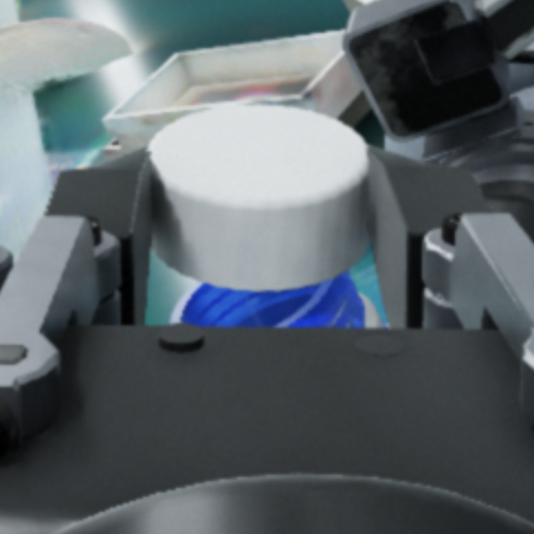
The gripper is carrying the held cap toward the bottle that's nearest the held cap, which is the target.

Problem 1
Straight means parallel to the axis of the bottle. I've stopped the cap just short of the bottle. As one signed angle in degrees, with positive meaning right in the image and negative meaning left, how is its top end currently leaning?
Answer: 23°
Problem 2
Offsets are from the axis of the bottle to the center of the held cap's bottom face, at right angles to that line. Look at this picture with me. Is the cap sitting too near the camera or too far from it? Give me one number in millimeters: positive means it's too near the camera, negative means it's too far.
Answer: -2 mm
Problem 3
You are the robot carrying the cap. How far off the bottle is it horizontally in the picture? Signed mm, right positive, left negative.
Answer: +5 mm
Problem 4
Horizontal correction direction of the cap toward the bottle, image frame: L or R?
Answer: L
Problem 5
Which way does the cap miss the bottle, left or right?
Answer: right
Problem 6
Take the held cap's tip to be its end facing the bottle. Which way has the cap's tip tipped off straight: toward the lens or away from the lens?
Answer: Away from the lens, by 7°.
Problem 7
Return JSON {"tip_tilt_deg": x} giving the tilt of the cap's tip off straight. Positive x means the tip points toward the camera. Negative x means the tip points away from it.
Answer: {"tip_tilt_deg": -7}
